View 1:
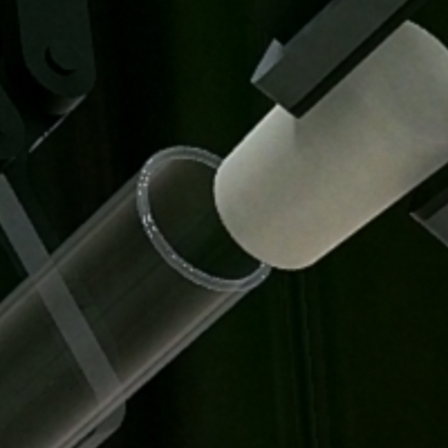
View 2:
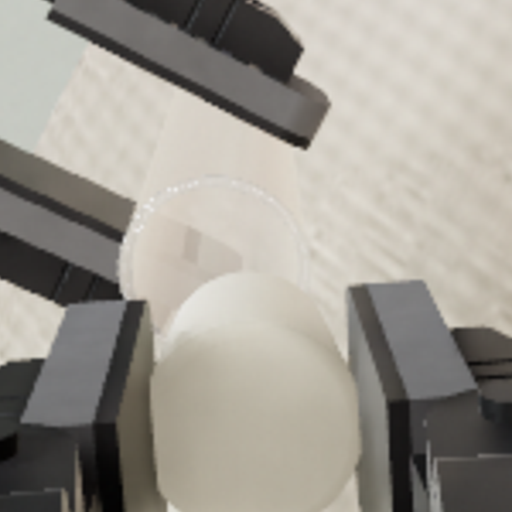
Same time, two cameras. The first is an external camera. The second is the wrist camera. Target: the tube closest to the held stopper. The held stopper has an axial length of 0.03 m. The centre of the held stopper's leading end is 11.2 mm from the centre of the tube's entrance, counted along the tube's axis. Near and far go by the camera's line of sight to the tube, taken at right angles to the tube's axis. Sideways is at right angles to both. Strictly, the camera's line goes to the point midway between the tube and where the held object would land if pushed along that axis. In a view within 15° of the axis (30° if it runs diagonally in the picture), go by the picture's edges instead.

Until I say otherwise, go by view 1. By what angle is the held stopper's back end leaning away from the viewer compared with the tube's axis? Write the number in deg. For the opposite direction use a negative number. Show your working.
Leading end at (265, 214)
30 mm back along its center line: (415, 81)
If it were straight, that would be at (411, 82)
The difference has a component of 3.8 px away from the viewer
At about 5.41 px/mm, that's 3.8 / 5.41 = 0.7 mm
Its back end leans asin(0.7 / 30) = 1° that way, so its leading end points toward the viewer
Answer: +1
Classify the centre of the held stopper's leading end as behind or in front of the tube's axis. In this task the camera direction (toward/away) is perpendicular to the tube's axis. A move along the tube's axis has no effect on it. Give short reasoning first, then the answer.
View 1: leading end at (265, 214), tube at (209, 216)
View 2: leading end at (249, 348), tube at (215, 270)
Let g be the gap along the axis, d the offset away from view 1's camera, and s the offset downward in view 1
s ≈ 4.4 mm
In view 1 it looks 5.1 mm out along the axis: 0.75 g + 0.67 d = 5.1
In view 2 it looks 7.4 mm out along the axis: 0.22 g - 0.97 d + 0.05 s = 7.4
Solving: g = 11.2 mm, d = -4.9 mm
Answer: In front
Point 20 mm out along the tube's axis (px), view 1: (301, 131)
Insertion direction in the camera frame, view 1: [-0.55, 0.49, 0.67]
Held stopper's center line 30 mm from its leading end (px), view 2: (252, 432)
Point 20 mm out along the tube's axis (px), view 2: (211, 316)
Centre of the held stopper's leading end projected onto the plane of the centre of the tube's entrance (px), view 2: (250, 320)
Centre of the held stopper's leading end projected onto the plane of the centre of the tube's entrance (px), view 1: (214, 261)
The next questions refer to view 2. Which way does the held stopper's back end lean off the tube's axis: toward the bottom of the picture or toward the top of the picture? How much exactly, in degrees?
Up, 1°
